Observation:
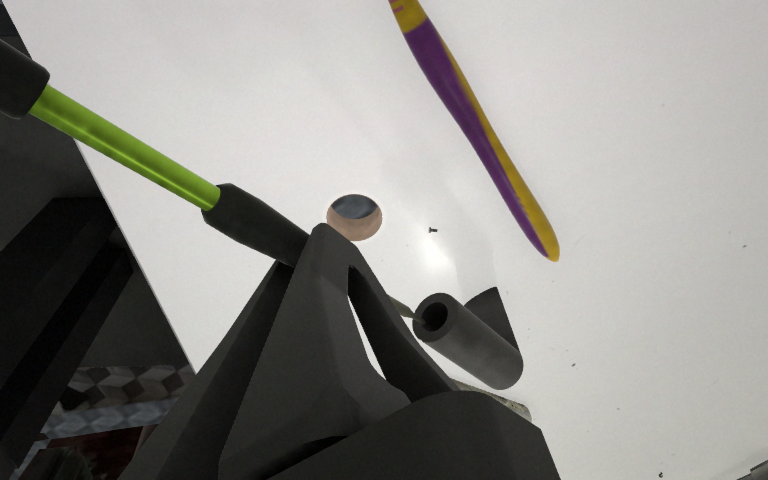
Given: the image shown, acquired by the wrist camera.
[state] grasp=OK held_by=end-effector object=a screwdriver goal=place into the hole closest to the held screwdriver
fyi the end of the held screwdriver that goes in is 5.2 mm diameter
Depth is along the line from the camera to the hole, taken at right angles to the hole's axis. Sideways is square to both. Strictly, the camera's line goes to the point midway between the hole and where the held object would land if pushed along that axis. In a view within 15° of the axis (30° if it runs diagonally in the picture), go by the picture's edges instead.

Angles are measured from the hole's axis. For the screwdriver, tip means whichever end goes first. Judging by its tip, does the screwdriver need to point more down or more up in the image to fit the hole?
down
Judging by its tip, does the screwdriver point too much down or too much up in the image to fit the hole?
up
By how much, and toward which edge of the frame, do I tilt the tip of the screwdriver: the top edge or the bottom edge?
3° toward the bottom edge
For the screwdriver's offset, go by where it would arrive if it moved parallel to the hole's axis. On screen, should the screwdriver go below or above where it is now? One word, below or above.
above
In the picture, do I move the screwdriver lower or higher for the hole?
Move it higher in the picture.
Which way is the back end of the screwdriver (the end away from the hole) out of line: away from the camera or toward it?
Toward it
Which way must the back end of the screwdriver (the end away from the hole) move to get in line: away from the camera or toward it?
Away from the camera
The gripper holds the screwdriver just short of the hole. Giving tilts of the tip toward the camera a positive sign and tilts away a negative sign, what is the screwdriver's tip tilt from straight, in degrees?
-5°
